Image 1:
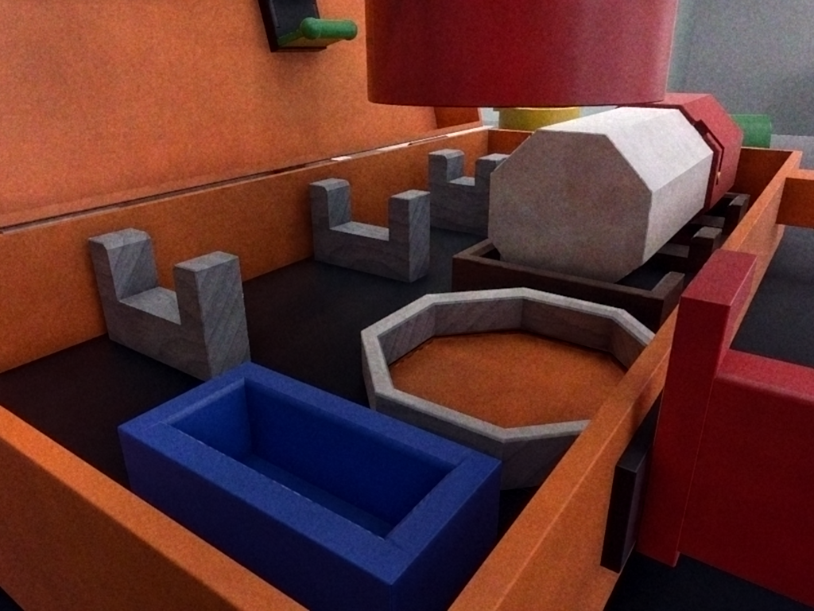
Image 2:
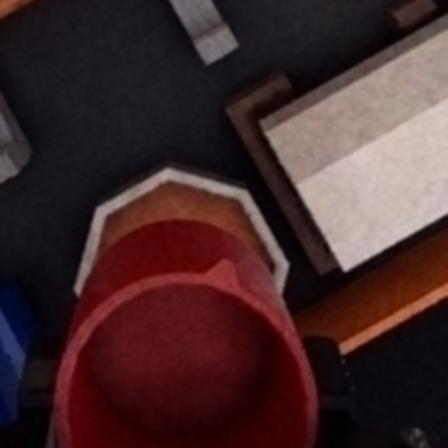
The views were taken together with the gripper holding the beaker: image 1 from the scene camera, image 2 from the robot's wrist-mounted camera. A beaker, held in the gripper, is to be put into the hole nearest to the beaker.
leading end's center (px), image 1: [510, 100]
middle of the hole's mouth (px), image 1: [516, 344]
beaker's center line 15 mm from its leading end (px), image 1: [514, 16]
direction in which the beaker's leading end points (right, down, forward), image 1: [0.01, 0.93, 0.36]
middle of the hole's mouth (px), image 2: [181, 277]
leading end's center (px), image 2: [180, 327]
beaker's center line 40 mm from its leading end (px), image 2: [184, 404]
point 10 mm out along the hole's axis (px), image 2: [181, 290]
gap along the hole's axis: 51 mm
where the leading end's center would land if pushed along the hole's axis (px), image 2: [178, 258]
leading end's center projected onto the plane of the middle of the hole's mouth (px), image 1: [497, 334]
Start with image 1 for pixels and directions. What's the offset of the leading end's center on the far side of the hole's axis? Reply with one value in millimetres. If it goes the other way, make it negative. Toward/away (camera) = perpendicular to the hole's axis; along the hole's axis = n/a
4
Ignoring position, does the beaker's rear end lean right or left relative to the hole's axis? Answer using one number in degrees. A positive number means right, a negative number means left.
0
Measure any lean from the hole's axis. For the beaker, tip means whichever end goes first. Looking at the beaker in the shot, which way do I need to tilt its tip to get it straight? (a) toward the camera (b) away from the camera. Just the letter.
b
